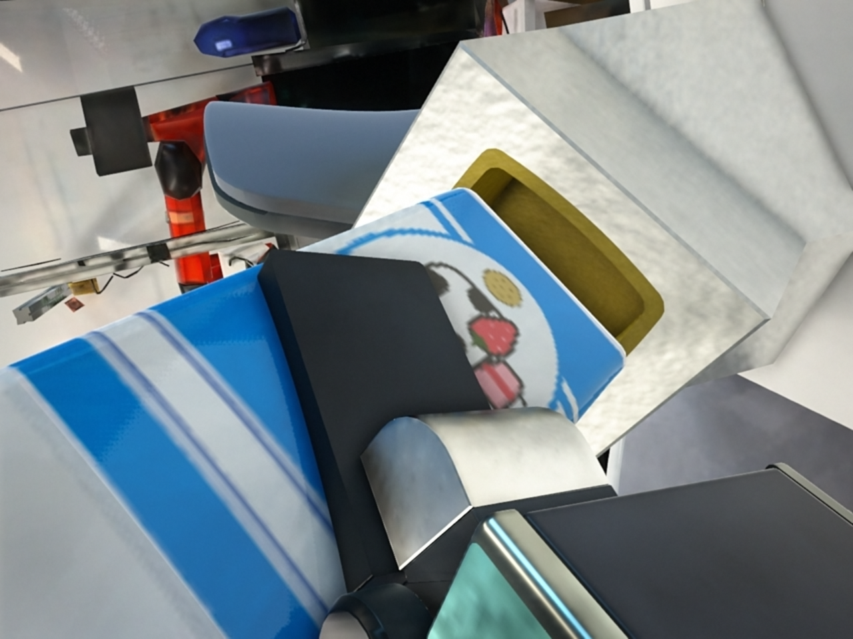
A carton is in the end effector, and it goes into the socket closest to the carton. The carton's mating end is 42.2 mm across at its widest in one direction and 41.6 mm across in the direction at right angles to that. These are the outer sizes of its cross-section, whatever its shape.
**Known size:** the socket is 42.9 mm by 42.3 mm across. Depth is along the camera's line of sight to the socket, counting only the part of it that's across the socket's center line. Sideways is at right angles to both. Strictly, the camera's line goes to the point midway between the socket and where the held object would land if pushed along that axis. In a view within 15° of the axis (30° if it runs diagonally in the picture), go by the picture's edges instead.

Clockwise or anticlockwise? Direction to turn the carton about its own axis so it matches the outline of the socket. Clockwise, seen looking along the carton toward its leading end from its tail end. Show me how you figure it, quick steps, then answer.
Across its leading end, its midline runs from (411, 253) to (561, 415)
Matched to the socket, that would run from (409, 256) to (564, 413)
So it's rolled about 2° clockwise
Final answer: Anticlockwise

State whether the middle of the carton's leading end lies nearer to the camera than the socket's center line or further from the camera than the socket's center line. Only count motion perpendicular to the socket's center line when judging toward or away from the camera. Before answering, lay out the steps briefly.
Leading end at (484, 332), socket at (513, 298)
Gap along the axis ≈ 22.0 mm
Pushed straight in, it lands at (536, 291)
Its miss has a component of 22.2 px nearer to the camera
Scale that way ≈ 4.15 px/mm
Offset = 22.2 / 4.15 = 5.3 mm
Final answer: Nearer

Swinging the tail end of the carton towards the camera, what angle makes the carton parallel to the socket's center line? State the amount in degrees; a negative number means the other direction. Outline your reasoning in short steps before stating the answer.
If it were straight, the carton would be seen about 37° from end-on
It's seen about 38° from end-on
Its tail end leans 38 - 37 = 1° further from the camera, so its leading end points nearer to the camera
Final answer: 1

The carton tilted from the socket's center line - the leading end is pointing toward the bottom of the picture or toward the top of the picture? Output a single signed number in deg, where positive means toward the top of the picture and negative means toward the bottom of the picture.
-1

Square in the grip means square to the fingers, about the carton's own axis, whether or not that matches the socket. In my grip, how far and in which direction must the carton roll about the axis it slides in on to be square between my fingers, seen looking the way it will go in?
2° counterclockwise

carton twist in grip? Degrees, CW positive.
+2°

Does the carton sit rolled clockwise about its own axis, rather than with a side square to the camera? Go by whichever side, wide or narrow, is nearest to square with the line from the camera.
No
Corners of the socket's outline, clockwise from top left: (493, 151), (661, 305), (531, 426), (395, 292)
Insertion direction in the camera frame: [0.54, -0.37, 0.76]
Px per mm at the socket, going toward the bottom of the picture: 4.9
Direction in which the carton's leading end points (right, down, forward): [0.55, -0.35, 0.76]
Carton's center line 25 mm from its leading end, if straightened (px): (406, 395)
